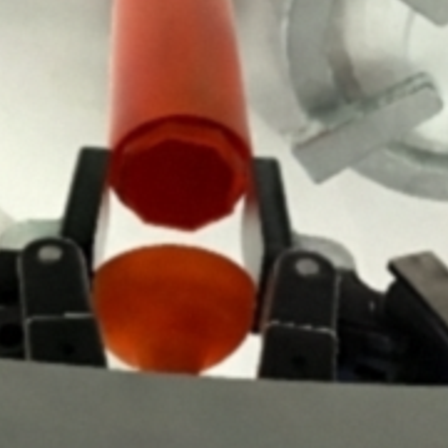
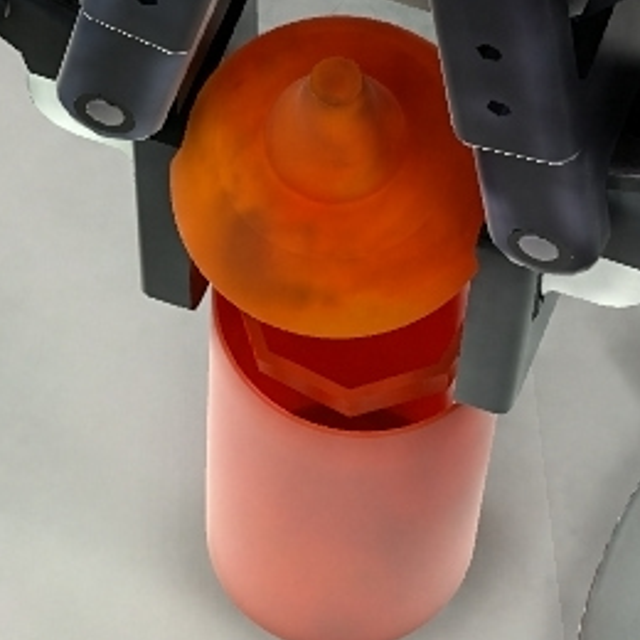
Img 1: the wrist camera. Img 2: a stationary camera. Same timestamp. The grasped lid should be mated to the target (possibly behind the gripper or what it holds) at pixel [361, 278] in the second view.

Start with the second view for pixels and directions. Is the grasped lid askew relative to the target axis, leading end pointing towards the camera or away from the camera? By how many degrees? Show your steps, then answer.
If it were straight, the grasped lid would be seen about 25° from end-on
It's seen about 21° from end-on
Its tail end leans 25 - 21 = 4° towards the camera, so its leading end points away from the camera
Final answer: 4° away
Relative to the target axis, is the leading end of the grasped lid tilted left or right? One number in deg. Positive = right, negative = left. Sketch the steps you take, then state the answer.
Leading end at (339, 179)
20 mm back along its center line: (329, 109)
If it were straight, that would be at (332, 96)
The difference has a component of 4.7 px left
At about 10.01 px/mm, that's 4.7 / 10.01 = 0.5 mm
Its tail end leans asin(0.5 / 20) = 1° that way, so its leading end points right
Final answer: 1
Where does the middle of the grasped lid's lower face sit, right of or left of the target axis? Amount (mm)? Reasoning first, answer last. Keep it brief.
Leading end at (339, 179), target at (361, 278)
Gap along the axis ≈ 32.8 mm
Pushed straight on, it lands at (349, 302)
Its miss has a component of 13.3 px left
Scale that way ≈ 8.97 px/mm
Offset = 13.3 / 8.97 = 1.5 mm
Final answer: 1.5 mm left
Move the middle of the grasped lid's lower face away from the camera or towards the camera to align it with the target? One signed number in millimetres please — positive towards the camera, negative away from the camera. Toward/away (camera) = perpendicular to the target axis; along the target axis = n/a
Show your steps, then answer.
The second view: leading end at (339, 179), target at (361, 278)
The first view: leading end at (171, 299), target at (180, 184)
Let g be the gap along the axis, d the offset away from the second view's camera, and s the offset to the right in the second view
s ≈ -1.5 mm
In the second view it looks 10.4 mm out along the axis: 0.4 g + 0.92 d = 10.4
In the first view it looks 23.4 mm out along the axis: 0.64 g - 0.71 d - 0.3 s = 23.4
Solving: g = 32.7 mm, d = -2.9 mm
Final answer: -2.9
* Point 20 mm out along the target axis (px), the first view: (176, 245)
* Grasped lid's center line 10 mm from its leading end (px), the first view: (169, 339)
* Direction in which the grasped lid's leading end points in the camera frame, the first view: [0.03, -0.66, 0.75]
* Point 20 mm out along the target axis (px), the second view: (355, 204)
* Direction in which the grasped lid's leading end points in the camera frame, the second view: [0.09, 0.29, 0.95]
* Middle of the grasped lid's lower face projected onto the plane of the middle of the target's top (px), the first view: (178, 195)
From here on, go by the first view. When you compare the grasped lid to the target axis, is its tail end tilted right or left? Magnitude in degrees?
0°
